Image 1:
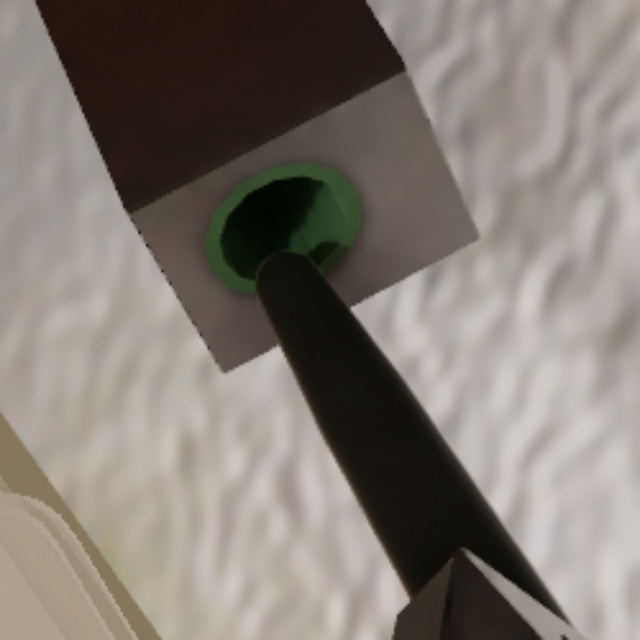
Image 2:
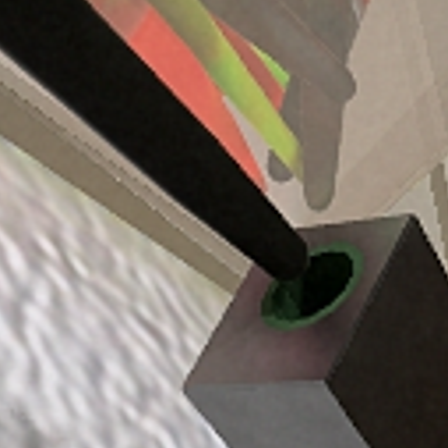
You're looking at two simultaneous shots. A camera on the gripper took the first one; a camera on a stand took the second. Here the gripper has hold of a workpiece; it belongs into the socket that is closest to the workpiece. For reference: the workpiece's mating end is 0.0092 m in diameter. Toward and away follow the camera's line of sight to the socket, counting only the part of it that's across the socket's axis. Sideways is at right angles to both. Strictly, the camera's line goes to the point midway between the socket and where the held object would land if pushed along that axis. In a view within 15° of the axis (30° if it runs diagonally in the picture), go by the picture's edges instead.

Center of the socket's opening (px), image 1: [284, 230]
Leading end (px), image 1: [275, 264]
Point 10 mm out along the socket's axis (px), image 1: [324, 309]
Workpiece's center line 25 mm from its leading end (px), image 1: [425, 508]
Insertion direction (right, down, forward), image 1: [-0.36, -0.58, 0.73]
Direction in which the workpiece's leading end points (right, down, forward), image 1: [-0.49, -0.70, 0.52]
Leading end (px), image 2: [299, 269]
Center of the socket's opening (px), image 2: [311, 285]
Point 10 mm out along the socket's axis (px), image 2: [263, 211]
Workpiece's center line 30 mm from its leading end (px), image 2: [75, 56]
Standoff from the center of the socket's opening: 1 mm
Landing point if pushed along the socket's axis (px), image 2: [303, 275]
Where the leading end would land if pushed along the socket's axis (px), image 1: [273, 258]
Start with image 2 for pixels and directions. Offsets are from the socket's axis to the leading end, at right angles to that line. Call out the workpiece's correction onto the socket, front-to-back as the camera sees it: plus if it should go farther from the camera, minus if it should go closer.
-3 mm
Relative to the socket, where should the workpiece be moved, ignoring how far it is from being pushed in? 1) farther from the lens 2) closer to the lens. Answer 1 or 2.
2
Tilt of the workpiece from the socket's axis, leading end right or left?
Right
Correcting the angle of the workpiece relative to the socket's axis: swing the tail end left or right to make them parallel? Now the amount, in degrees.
Right, 13°
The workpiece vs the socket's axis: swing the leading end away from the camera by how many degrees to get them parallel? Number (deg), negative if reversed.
+9
